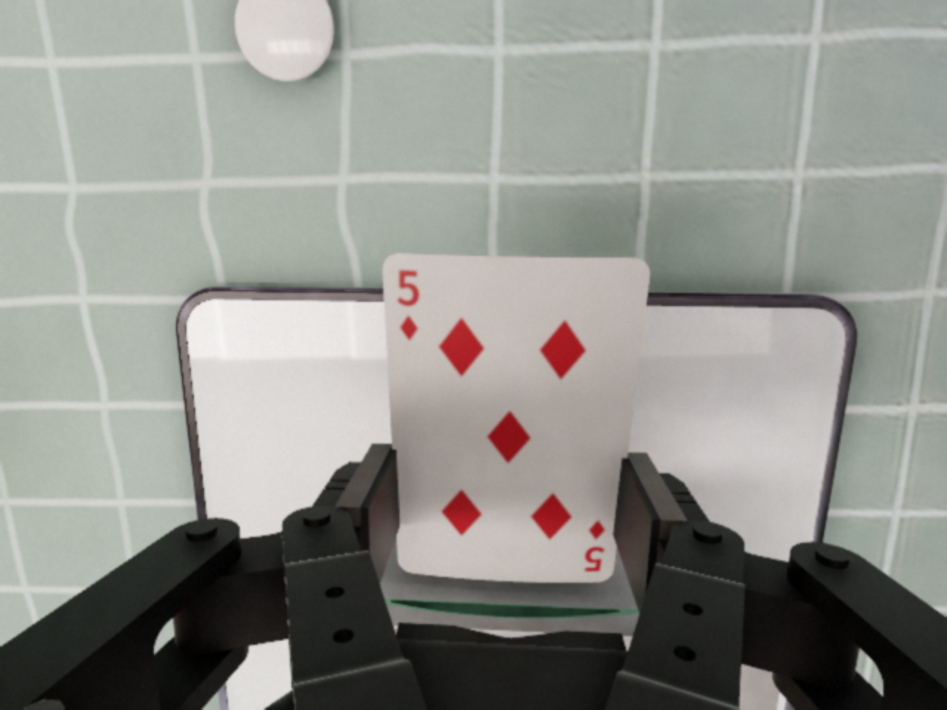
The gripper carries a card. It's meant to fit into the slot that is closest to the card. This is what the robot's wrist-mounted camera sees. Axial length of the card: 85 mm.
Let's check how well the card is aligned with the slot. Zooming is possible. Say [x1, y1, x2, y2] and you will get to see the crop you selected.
[160, 170, 700, 710]
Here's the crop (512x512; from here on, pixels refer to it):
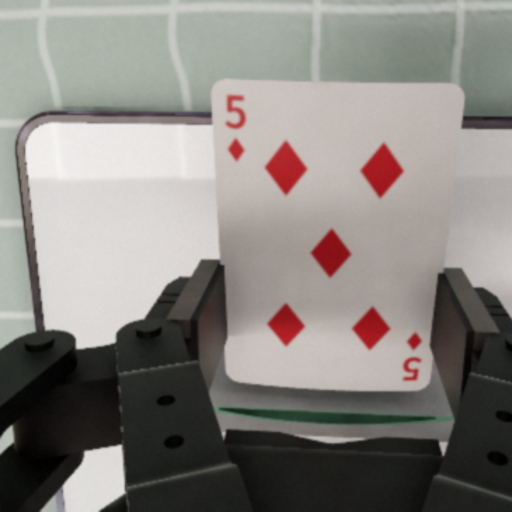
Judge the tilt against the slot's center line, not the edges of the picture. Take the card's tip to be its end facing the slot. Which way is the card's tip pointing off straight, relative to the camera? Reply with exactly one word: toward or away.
away
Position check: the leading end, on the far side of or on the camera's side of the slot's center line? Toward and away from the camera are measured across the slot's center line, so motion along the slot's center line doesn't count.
Far side
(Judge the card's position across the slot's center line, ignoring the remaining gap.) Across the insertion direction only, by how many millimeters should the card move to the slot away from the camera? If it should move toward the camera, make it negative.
-6.4 mm
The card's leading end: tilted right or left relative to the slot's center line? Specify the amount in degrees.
0°
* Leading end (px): [326, 387]
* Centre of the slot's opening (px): [326, 417]
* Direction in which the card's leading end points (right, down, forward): [-0.01, 0.92, 0.39]
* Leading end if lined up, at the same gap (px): [326, 401]
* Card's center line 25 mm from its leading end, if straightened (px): [328, 303]
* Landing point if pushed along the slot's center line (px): [326, 402]
